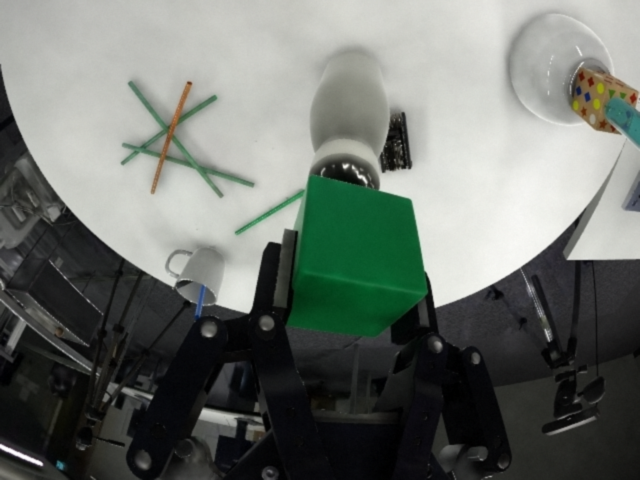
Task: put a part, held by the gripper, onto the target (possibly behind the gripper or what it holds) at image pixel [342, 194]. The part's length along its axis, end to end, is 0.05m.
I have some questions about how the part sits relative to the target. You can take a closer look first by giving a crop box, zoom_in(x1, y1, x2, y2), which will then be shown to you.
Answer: zoom_in(270, 90, 510, 330)
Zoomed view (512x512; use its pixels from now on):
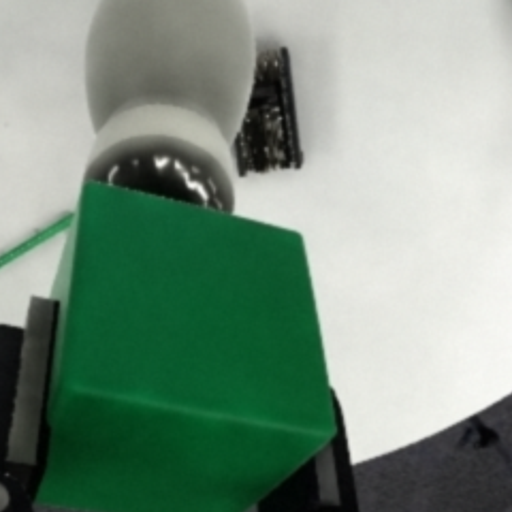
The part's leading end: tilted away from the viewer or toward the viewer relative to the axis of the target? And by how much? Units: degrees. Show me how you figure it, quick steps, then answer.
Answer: If it were straight, the part would be seen about 42° from end-on
It's seen about 48° from end-on
Its back end leans 48 - 42 = 6° away from the viewer, so its leading end points toward the viewer
Answer: 6° toward
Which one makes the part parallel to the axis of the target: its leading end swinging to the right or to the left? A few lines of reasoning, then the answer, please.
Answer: Leading end at [163, 277]
50 mm back along its center line: [161, 475]
If it were straight, that would be at [147, 461]
The difference has a component of 15.9 px to the right
At about 5.34 px/mm, that's 15.9 / 5.34 = 3.0 mm
Its back end leans asin(3.0 / 50) = 3° that way, so its leading end points to the left
Answer: Right
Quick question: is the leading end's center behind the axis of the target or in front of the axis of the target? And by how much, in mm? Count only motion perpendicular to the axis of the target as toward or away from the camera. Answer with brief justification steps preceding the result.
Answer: Leading end at [163, 277], target at [155, 222]
Gap along the axis ≈ 25.1 mm
Pushed straight on, it lands at [168, 213]
Its miss has a component of 9.8 px toward the viewer
Scale that way ≈ 3.01 px/mm
Offset = 9.8 / 3.01 = 3.3 mm
Answer: 3.3 mm in front
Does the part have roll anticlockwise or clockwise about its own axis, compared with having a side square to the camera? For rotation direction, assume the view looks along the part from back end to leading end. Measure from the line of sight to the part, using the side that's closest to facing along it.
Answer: Clockwise
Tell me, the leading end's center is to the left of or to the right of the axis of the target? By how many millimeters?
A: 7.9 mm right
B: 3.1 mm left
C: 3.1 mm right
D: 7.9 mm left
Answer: C
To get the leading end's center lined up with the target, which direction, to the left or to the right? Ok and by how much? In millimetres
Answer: 3.1 mm left
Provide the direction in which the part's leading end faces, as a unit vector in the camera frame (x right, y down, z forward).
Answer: [0.05, -0.79, 0.61]
